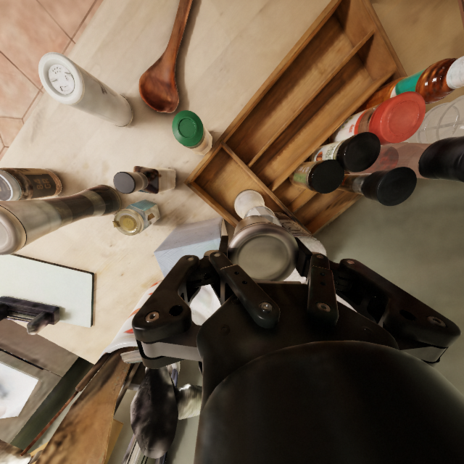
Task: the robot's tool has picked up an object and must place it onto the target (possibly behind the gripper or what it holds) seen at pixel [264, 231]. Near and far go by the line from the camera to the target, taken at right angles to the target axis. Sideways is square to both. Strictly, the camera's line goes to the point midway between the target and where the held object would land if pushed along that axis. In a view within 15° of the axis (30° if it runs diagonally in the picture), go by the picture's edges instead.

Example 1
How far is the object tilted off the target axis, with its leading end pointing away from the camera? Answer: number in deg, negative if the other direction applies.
1

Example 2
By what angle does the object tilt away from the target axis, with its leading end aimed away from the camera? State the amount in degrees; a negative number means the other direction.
1

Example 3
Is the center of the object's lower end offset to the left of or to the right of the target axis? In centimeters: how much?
left, 1.37 cm

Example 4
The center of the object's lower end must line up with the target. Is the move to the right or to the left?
right

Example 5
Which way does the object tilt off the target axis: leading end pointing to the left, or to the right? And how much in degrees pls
right, 1 degree

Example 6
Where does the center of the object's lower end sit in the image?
[253, 234]

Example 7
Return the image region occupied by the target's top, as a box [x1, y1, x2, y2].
[248, 214, 281, 246]

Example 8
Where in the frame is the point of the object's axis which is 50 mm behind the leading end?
[260, 253]

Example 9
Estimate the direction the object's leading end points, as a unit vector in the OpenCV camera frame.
[0.00, -0.35, 0.94]

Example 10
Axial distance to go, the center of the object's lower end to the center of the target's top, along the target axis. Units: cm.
Hard to tell at this size: probably 0.00 to 1.00 cm. A closer look would settle it.

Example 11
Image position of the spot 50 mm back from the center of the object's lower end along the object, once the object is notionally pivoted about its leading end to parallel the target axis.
[261, 253]

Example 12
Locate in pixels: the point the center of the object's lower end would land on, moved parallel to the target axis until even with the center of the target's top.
[253, 232]
